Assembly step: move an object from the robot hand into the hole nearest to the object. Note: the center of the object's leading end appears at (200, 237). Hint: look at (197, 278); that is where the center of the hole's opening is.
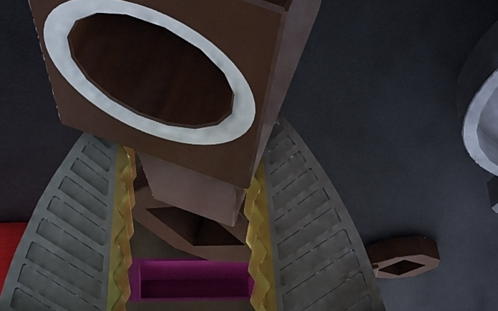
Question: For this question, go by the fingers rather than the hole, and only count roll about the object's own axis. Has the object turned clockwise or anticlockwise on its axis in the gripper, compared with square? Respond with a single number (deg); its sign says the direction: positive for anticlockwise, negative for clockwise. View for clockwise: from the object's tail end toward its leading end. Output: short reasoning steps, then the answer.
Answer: Across its leading end, its midline runs from (174, 227) to (225, 246)
Square in the fingers, that would run from (173, 237) to (226, 236)
So it's rolled about 22° clockwise
=> -22
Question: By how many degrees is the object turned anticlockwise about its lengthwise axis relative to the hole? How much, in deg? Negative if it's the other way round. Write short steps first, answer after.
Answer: Across its leading end, its midline runs from (174, 227) to (225, 246)
Matched to the hole, that would run from (173, 237) to (226, 236)
So it's rolled about 22° clockwise
=> -22
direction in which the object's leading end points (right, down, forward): [-0.06, 0.39, 0.92]
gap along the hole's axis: 31.9 mm
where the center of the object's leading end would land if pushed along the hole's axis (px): (195, 278)
